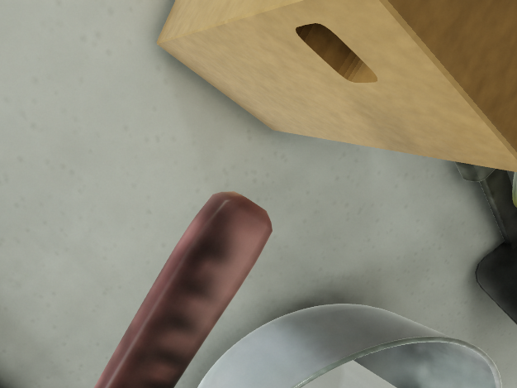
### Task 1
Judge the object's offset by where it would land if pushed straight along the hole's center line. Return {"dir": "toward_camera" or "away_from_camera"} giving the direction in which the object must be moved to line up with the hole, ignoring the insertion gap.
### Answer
{"dir": "away_from_camera"}
